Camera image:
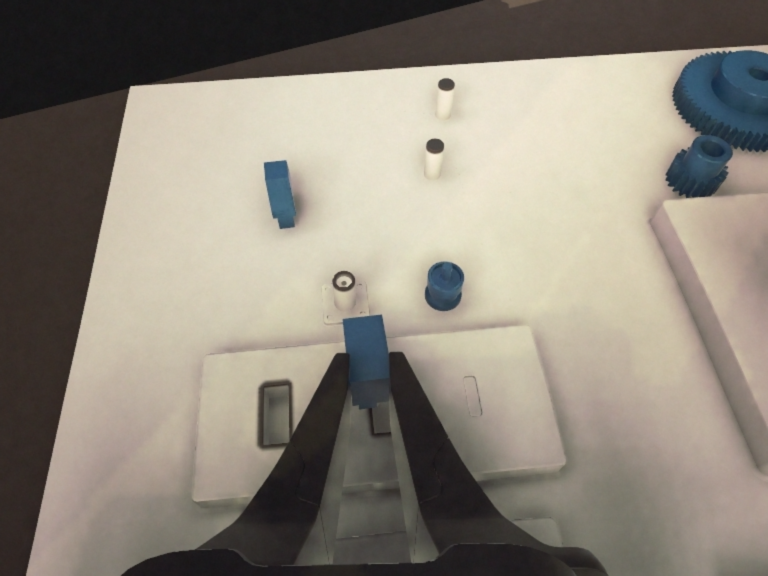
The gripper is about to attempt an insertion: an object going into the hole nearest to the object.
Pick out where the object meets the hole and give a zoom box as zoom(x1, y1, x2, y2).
zoom(300, 340, 450, 490)
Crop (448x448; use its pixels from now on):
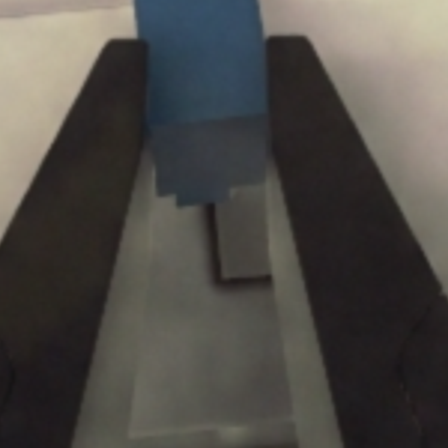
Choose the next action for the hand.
Move the object 6.6 mm right and 4.9 mm closer to the camera. Then push it straight in.
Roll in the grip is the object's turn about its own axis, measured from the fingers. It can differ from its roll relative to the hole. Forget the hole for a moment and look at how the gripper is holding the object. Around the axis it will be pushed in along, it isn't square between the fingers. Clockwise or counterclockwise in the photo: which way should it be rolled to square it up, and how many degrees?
clockwise, 6.9 degrees
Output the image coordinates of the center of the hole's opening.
[263, 187]
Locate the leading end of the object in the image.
[202, 132]
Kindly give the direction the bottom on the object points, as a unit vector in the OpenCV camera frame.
[-0.01, 0.55, 0.83]
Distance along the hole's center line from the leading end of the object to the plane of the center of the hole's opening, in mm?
4.3 mm
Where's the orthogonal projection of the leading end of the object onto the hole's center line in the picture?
[263, 172]
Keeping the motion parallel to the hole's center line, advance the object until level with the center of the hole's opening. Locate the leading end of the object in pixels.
[203, 147]
